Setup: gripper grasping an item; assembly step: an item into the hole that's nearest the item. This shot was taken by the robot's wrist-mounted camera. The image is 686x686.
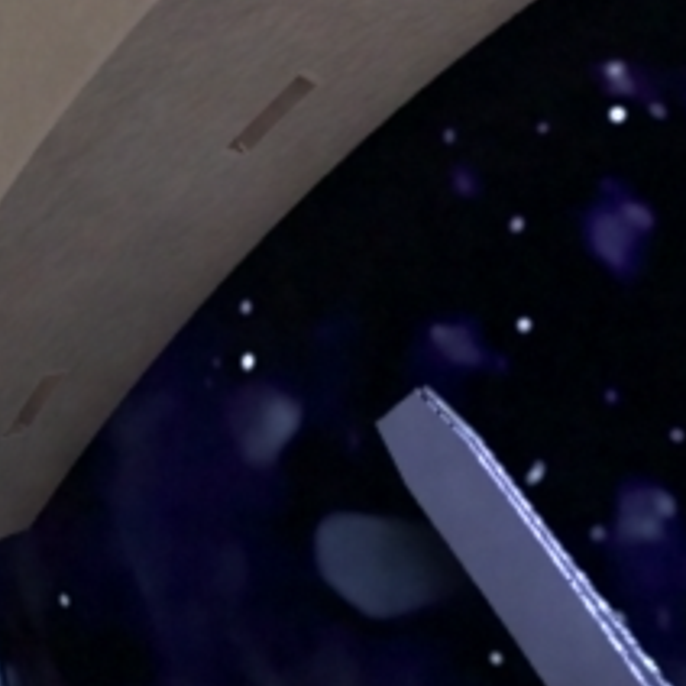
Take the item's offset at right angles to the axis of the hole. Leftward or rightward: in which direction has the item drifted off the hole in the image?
Leftward

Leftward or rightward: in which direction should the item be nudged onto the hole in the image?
Rightward

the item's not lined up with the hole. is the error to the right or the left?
to the left

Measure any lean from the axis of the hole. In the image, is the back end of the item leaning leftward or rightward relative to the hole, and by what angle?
Leftward, 1.8°

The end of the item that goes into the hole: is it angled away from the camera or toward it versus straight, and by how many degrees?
Toward the camera, 4.1°

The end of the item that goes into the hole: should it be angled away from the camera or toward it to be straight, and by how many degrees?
Away from the camera, 4.1°

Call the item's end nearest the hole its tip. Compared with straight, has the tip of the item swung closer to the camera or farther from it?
closer

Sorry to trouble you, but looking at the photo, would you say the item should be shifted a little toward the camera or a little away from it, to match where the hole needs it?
toward

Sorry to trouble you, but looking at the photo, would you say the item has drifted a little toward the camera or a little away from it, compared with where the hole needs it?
away

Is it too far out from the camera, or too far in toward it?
Too far out from the camera, 4.2 mm.
